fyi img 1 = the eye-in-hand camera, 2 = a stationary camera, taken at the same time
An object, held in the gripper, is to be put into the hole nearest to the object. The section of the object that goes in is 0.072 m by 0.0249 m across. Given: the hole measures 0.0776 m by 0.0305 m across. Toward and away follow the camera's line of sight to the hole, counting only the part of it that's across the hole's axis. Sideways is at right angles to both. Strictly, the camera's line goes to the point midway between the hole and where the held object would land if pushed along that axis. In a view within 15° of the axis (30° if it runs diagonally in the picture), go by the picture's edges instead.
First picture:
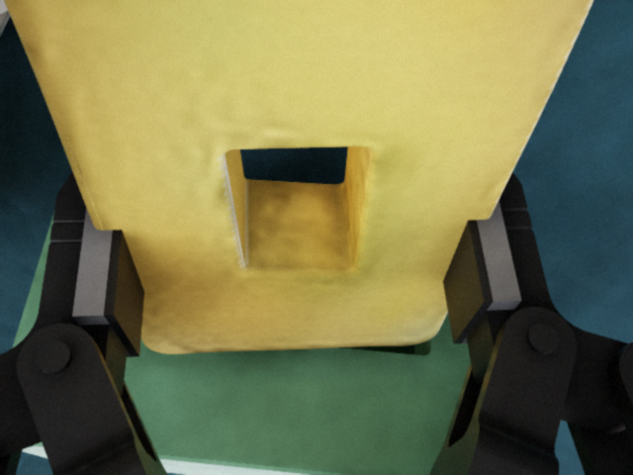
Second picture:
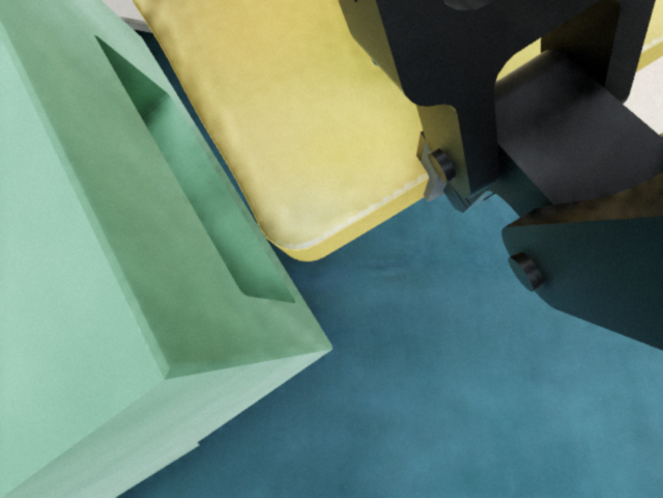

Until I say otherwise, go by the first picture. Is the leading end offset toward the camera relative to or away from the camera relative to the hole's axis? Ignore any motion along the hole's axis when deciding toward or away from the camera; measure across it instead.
Toward
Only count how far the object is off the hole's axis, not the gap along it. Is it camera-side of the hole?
Yes.
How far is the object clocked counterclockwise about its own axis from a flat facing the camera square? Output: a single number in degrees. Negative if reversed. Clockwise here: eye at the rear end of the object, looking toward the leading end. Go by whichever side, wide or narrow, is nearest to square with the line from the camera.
4.0
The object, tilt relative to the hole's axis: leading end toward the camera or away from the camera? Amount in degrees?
Toward, 8.5°
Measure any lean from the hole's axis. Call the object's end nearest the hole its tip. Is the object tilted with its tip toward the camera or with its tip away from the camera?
It's tilted 8.5° with its tip toward the camera.
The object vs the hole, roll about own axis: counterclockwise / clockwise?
Counterclockwise
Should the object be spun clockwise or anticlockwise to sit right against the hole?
clockwise
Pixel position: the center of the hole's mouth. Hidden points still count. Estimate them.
[293, 290]
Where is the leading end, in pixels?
[291, 308]
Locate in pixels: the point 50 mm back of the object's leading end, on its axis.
[295, 188]
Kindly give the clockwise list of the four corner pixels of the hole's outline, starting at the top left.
[168, 230], [433, 252], [430, 356], [147, 329]
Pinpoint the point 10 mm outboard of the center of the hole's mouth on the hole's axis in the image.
[291, 277]
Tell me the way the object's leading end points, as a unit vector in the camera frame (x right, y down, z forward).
[-0.05, 0.56, 0.83]
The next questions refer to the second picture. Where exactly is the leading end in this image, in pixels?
[212, 135]
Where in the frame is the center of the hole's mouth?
[197, 171]
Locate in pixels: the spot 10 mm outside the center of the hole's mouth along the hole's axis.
[228, 147]
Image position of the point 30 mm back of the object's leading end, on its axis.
[324, 69]
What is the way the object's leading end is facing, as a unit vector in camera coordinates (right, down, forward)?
[-0.86, 0.51, -0.02]
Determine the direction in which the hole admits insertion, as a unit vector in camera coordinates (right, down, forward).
[-0.80, 0.58, 0.12]
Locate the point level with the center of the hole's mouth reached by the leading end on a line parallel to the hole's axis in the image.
[178, 162]
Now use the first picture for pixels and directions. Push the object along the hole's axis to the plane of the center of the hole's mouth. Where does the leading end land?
[293, 320]
